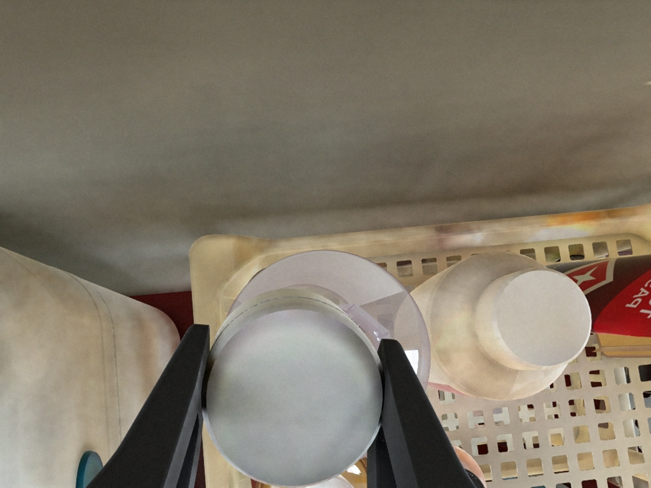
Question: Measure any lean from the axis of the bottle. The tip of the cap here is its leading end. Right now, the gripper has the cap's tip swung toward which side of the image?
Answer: Left
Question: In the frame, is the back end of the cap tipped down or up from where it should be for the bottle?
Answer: down
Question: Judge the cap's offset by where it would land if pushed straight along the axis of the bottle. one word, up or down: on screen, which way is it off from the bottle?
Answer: down
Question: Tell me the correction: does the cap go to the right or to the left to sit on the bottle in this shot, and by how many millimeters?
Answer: To the right, 12.0 millimeters
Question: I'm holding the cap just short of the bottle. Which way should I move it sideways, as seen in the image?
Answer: Right.
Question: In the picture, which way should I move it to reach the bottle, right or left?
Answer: right
